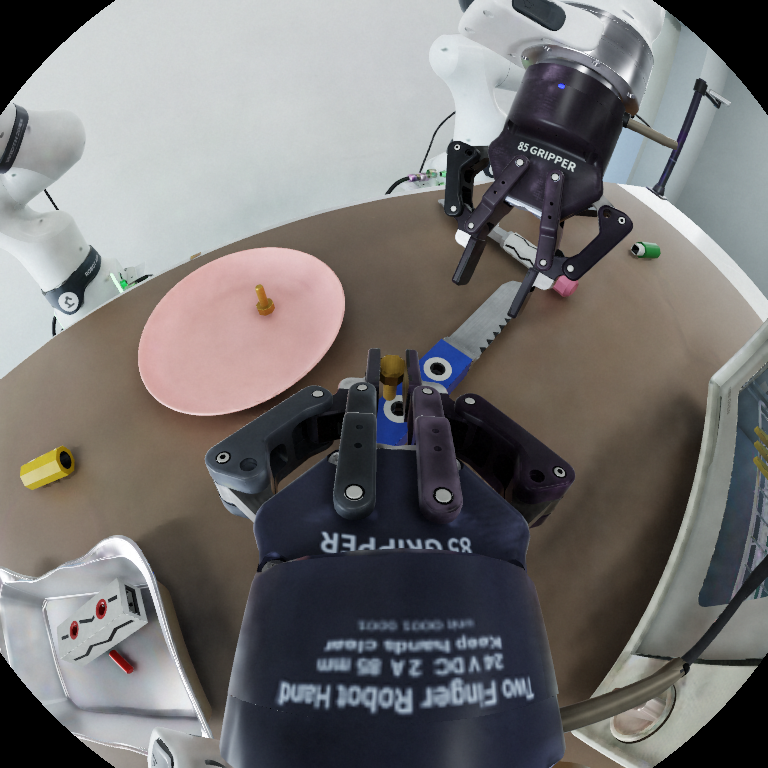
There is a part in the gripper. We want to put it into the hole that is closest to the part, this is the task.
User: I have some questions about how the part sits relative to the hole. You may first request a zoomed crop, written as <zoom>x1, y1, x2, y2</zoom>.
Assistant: <zoom>340, 340, 440, 440</zoom>
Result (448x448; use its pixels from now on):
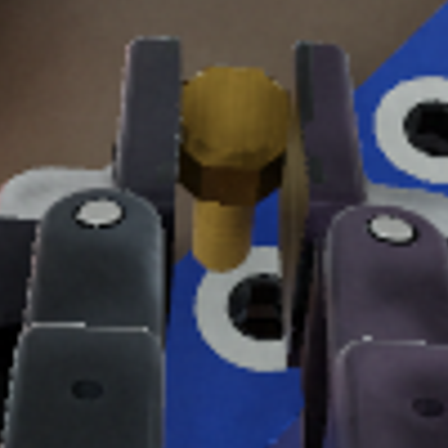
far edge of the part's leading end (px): (223, 232)
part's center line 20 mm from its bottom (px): (228, 163)
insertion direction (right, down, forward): [-0.02, 0.53, 0.85]
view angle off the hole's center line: 28 degrees
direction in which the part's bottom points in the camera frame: [-0.04, 0.61, 0.79]
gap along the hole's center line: 19.4 mm
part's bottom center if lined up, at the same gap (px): (273, 241)
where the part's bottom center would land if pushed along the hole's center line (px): (216, 319)

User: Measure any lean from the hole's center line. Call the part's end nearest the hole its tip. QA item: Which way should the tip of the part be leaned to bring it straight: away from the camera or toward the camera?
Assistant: The tip should be leaned 5° away from the camera.

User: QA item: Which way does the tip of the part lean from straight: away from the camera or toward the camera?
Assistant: The tip leans 5° toward the camera.

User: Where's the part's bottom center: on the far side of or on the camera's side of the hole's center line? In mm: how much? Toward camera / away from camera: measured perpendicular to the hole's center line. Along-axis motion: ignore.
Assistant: 2.9 mm to the camera's side

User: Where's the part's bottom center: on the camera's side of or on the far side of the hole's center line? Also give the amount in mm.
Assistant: 2.9 mm to the camera's side

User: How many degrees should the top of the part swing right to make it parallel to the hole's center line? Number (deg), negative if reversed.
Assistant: -1
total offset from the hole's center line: 7.6 mm
